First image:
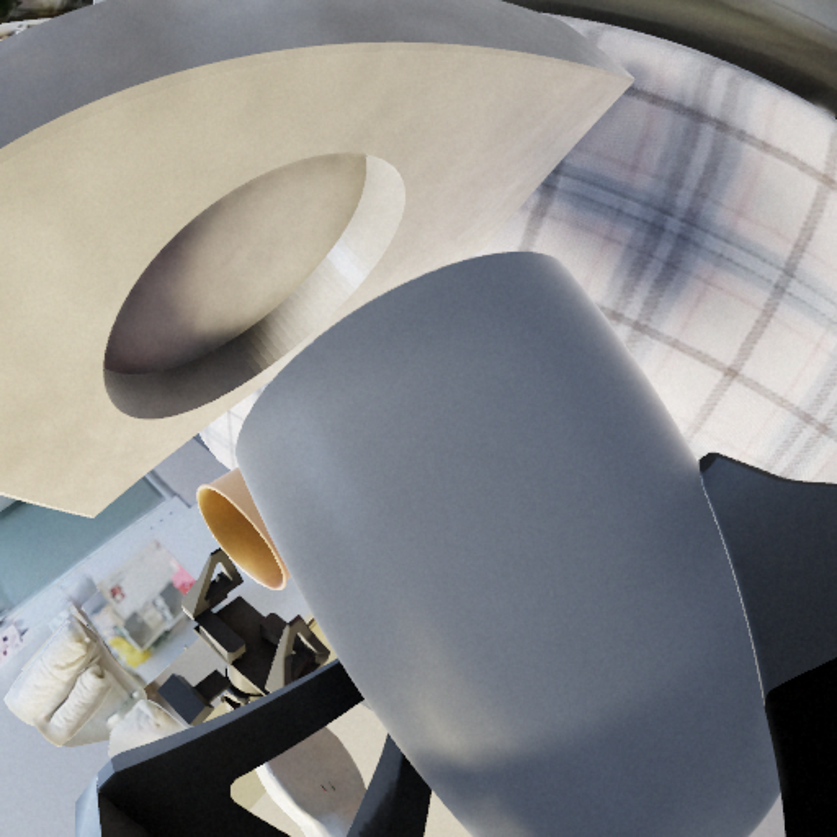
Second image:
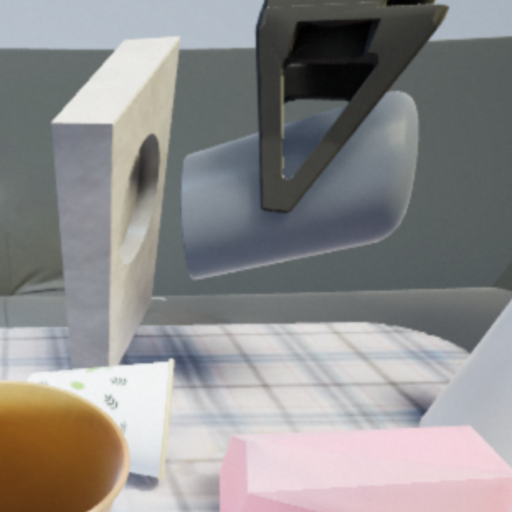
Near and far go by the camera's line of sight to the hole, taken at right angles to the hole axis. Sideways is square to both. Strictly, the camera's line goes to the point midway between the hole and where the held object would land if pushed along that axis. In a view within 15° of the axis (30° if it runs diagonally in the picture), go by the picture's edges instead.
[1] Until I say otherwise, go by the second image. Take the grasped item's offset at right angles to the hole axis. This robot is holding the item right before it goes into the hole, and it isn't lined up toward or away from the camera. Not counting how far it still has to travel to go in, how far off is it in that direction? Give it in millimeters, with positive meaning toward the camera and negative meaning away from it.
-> -9.4 mm

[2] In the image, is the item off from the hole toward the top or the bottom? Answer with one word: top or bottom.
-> bottom

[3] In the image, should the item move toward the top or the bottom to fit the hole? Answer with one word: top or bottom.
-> top

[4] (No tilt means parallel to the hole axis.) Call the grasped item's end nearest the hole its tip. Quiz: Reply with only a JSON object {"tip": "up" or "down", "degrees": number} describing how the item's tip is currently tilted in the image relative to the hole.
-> {"tip": "down", "degrees": 19}

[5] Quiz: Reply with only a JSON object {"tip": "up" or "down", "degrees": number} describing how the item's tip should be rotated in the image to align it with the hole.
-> {"tip": "up", "degrees": 19}

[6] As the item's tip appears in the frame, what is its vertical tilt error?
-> Tip tilted down
